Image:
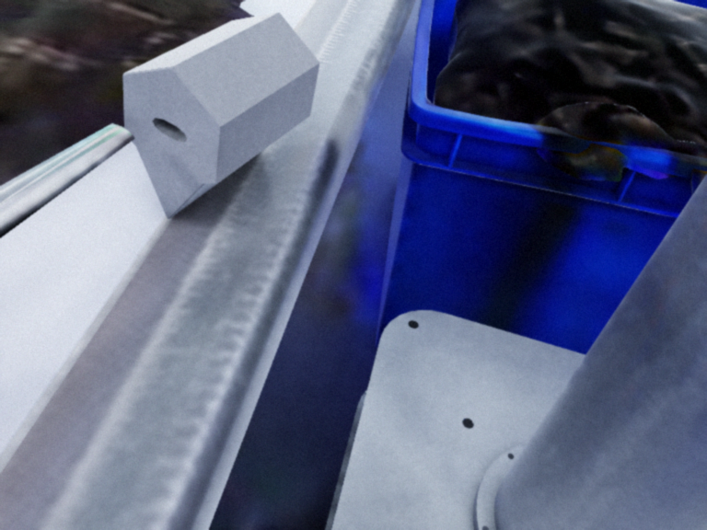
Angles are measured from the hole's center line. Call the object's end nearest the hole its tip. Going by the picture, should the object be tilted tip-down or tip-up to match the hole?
tip-down
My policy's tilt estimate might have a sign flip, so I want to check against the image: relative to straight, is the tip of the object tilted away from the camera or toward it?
The tip is tilted toward the camera.
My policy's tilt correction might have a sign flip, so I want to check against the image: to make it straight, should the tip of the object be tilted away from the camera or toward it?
The tip should be tilted away from the camera.
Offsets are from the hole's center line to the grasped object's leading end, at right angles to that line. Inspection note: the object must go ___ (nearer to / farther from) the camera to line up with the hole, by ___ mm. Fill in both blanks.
Nearer to, 5.5 mm
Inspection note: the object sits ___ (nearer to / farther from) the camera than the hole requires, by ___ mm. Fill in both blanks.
Farther from, 5.5 mm
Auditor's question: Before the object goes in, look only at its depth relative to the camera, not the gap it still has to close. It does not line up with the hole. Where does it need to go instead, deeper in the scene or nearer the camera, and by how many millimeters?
Nearer the camera, 5.5 mm
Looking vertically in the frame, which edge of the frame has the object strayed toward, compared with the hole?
The top edge
